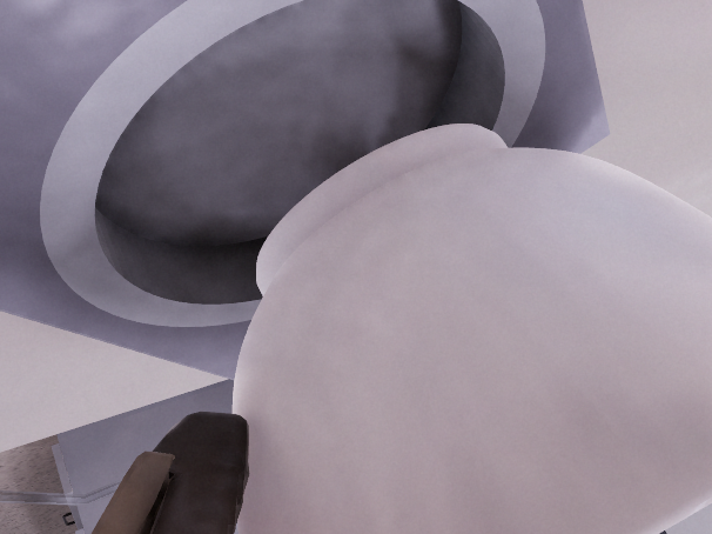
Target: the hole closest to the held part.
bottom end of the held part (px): (378, 214)
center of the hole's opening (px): (313, 176)
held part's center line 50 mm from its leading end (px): (508, 431)
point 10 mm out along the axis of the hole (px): (335, 215)
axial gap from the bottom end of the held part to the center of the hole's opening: 0.62 cm
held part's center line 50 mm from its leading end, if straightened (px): (503, 428)
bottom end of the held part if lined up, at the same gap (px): (326, 200)
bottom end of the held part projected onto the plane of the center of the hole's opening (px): (365, 192)
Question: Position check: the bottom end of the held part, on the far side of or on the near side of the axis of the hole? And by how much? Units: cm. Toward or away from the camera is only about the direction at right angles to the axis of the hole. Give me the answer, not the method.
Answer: far side, 1.46 cm
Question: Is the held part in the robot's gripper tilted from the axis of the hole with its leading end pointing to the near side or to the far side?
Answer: near side
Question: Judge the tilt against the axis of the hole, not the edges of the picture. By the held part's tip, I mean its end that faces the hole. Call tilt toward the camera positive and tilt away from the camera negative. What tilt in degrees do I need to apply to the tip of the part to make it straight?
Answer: -9°
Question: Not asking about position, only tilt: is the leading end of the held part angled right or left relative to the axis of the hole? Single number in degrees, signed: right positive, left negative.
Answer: -1
